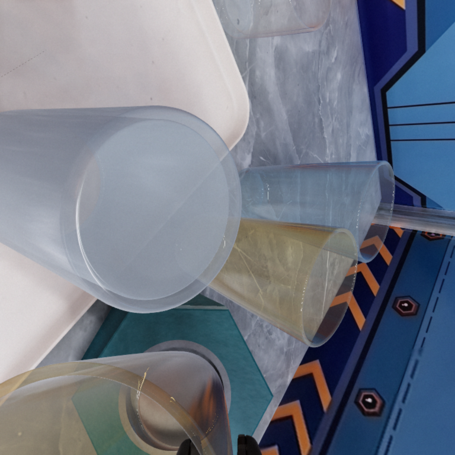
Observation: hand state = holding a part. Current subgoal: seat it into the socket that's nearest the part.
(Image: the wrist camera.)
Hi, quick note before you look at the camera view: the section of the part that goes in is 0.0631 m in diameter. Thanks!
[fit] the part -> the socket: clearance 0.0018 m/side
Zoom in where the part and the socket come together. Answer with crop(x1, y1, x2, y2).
crop(80, 265, 270, 455)
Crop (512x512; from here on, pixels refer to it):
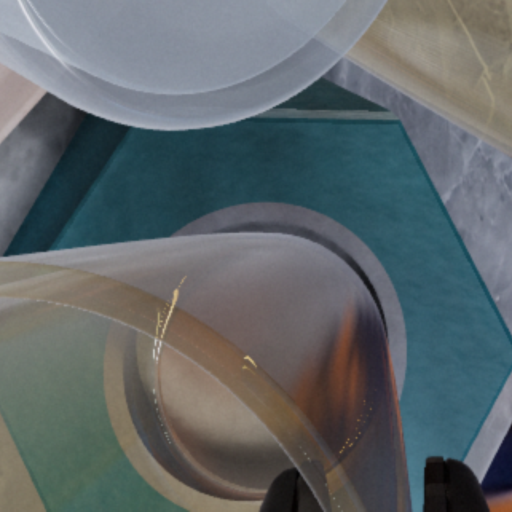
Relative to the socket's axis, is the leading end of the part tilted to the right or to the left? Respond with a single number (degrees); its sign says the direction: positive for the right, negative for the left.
11
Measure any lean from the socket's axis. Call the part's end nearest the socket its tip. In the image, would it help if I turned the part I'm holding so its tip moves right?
No
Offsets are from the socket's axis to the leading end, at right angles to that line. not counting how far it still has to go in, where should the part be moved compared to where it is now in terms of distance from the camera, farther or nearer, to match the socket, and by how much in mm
farther, 2 mm
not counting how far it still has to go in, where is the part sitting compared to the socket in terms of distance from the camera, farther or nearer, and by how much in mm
nearer, 2 mm
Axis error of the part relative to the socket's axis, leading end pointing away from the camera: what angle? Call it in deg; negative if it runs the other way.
7
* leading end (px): (268, 362)
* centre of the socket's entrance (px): (258, 358)
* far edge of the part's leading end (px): (252, 502)
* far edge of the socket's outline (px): (245, 501)
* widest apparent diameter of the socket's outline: 285 px
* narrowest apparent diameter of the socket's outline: 259 px
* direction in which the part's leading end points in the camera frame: [0.05, 0.27, 0.96]
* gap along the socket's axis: 8 mm
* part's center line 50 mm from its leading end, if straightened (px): (259, 474)
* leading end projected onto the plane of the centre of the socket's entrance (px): (269, 349)
